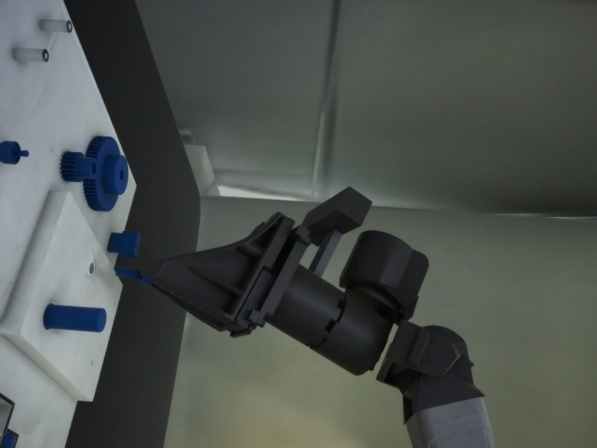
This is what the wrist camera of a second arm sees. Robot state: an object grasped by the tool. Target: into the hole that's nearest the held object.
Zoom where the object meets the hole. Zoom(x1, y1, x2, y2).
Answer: zoom(60, 230, 160, 330)
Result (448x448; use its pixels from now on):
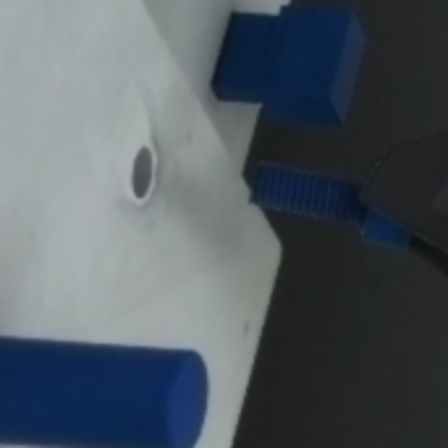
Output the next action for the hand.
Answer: Tilt the object's tail end 7.4 deg toward the top of the picture and 17.5 deg toward the viewer, pivoting on its leading end. Move the object 0.18 cm toward the viewer. Then guide it straight in.
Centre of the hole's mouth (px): (143, 172)
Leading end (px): (253, 182)
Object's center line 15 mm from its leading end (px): (340, 199)
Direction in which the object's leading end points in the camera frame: [-0.94, -0.22, -0.24]
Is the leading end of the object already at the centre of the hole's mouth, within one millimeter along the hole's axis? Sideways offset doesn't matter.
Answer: No
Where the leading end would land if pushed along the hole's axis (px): (146, 174)
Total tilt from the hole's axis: 19.0 deg
